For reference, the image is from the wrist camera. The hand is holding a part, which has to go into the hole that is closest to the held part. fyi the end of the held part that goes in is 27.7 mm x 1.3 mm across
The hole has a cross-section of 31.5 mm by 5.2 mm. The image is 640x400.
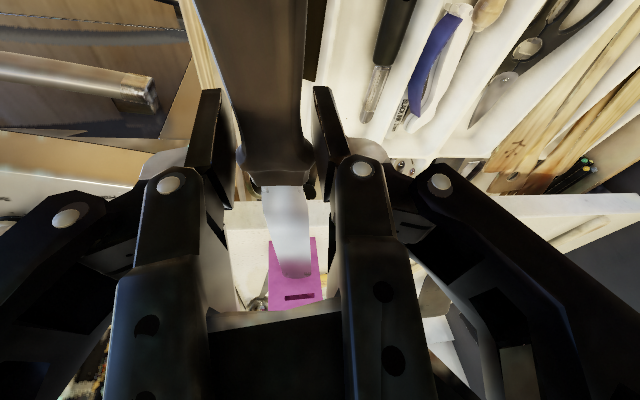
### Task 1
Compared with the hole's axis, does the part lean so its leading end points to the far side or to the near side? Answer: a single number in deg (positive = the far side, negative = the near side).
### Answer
0
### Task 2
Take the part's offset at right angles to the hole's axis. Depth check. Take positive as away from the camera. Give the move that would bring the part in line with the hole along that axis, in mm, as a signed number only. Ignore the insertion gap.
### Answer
-13
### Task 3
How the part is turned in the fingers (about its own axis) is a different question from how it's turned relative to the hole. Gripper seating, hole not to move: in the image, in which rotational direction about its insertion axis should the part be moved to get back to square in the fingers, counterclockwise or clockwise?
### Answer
Counterclockwise
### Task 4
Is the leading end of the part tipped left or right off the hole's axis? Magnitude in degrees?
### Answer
1° right
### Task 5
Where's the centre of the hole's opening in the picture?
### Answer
(299, 296)
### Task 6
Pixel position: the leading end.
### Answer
(297, 278)
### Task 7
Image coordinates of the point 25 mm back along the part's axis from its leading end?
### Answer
(296, 269)
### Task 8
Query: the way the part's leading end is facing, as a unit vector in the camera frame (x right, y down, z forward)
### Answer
[-0.03, 0.59, 0.81]
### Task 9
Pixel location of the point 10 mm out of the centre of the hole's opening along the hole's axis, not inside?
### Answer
(299, 294)
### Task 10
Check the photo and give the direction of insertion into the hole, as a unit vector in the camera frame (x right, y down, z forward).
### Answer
[-0.05, 0.59, 0.81]
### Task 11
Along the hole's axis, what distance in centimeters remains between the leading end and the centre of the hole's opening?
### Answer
Hard to tell from nearly end-on: about 0.1 to 2.9 cm. A side view would settle it.
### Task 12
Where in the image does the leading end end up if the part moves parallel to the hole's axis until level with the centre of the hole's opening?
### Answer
(298, 284)
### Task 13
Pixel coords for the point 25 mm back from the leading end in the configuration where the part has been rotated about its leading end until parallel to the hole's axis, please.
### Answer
(297, 269)
